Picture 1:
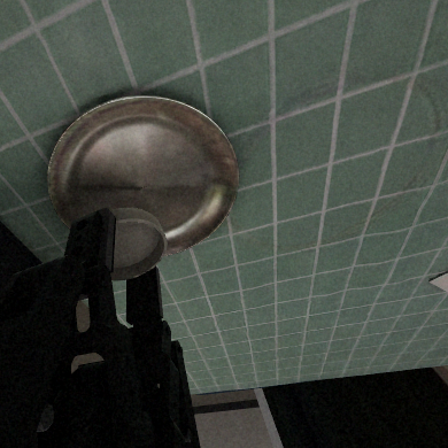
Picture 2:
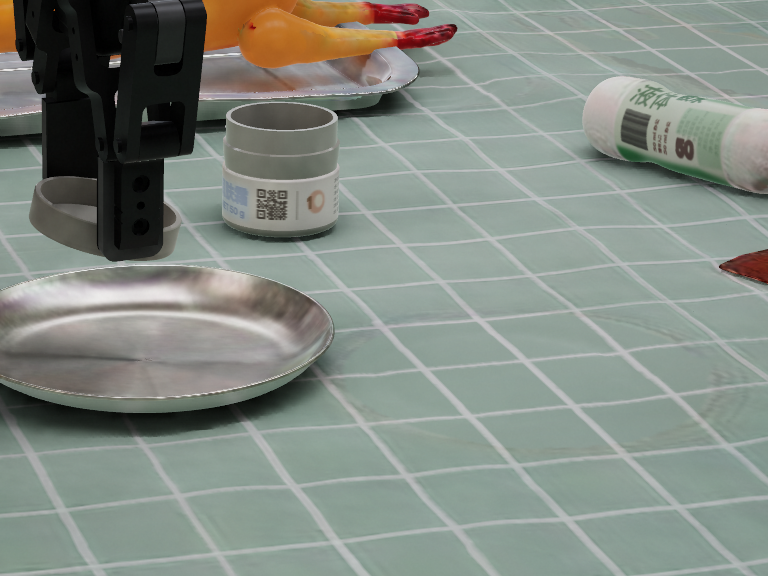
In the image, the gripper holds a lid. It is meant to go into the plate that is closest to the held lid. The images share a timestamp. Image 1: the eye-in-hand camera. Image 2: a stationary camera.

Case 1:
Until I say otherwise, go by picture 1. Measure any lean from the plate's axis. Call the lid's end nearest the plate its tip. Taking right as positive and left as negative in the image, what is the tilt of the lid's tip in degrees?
-13°
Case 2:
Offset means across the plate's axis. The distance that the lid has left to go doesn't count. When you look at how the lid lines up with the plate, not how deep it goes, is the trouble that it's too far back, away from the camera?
Yes
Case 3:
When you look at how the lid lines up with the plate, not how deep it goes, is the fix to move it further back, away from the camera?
No
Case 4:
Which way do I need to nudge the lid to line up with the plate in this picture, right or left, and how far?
Right, 13.2 mm
